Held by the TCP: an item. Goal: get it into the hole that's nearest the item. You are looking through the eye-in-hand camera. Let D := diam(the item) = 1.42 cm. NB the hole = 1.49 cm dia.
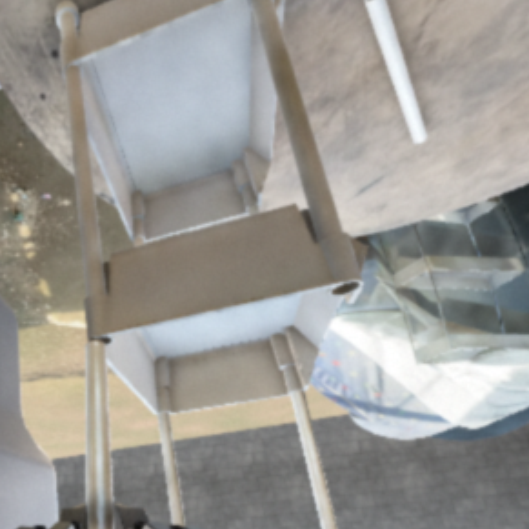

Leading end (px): (95, 346)
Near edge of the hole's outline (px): (100, 336)
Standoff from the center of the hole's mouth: 0.4 cm
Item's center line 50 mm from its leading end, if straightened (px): (102, 417)
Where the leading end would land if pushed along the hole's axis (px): (95, 341)
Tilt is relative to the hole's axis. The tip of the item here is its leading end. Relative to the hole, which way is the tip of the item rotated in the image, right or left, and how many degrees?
Right, 3 degrees
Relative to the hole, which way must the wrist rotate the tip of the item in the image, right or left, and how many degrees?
Left, 3 degrees
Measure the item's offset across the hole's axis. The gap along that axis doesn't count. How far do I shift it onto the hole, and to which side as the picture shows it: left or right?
4 mm to the right
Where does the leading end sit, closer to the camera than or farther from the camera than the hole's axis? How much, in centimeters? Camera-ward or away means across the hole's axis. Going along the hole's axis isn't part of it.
Can't tell exactly from this view: probably between 0.4 cm closer and 1.0 cm farther. I'd look again from closer, or from another side.
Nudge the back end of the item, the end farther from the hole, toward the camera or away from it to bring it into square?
Away from it
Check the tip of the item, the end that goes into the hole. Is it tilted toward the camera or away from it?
Away from it
